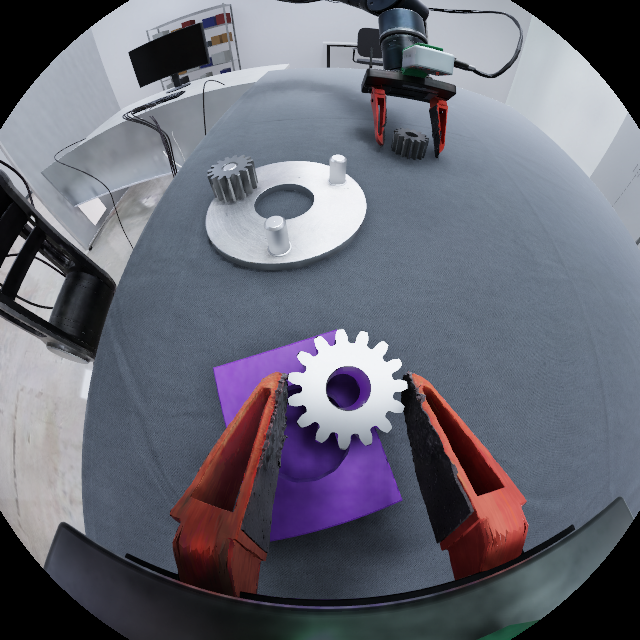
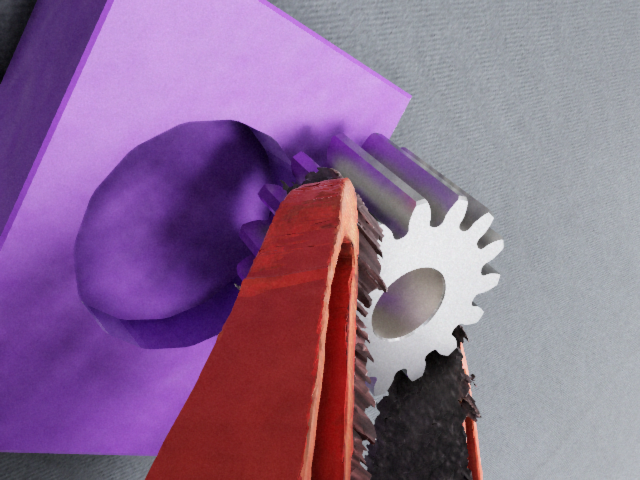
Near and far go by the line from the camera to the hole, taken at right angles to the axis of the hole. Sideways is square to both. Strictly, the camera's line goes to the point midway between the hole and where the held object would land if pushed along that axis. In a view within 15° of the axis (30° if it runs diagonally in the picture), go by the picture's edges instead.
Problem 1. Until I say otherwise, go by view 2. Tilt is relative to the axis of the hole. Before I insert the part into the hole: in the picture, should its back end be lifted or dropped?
Lifted
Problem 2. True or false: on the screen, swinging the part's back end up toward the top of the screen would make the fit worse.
False
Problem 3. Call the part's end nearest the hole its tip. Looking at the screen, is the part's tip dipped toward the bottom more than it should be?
No
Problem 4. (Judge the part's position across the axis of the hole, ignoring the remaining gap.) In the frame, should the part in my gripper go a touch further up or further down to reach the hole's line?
down
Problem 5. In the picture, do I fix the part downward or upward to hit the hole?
Fix it downward in the picture.
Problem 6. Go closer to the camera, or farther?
Closer.
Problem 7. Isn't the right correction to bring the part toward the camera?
Yes
